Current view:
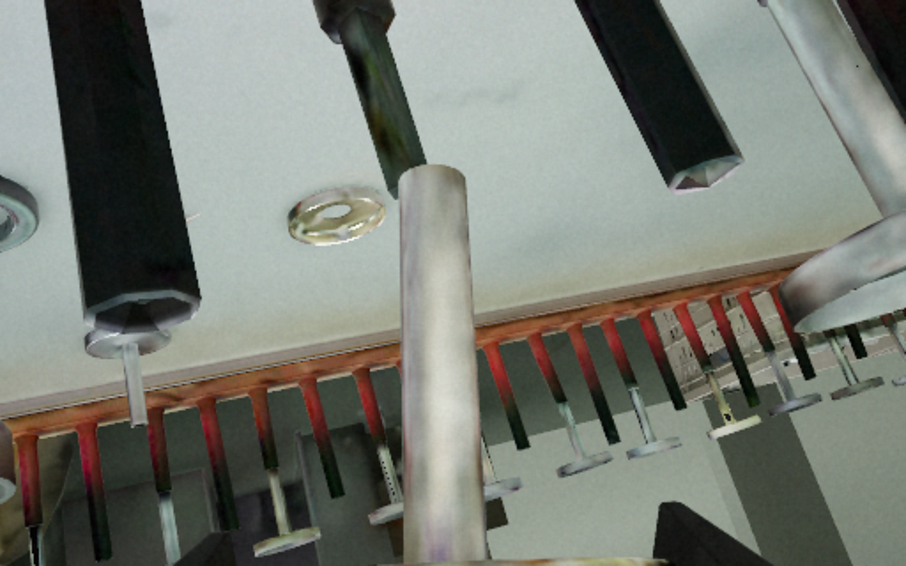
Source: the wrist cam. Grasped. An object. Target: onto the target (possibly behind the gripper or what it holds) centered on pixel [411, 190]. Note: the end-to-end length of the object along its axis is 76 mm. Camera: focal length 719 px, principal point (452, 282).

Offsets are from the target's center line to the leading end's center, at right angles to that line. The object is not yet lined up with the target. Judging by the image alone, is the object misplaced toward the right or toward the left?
Toward the right
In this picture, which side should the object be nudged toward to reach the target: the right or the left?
It should be nudged toward the left.
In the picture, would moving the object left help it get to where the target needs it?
Yes
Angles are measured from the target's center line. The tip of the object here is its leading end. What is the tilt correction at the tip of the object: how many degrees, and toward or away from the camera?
6° toward the camera
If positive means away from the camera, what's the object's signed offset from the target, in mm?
-5.7 mm
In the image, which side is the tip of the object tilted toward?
Right
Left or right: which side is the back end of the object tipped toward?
Left
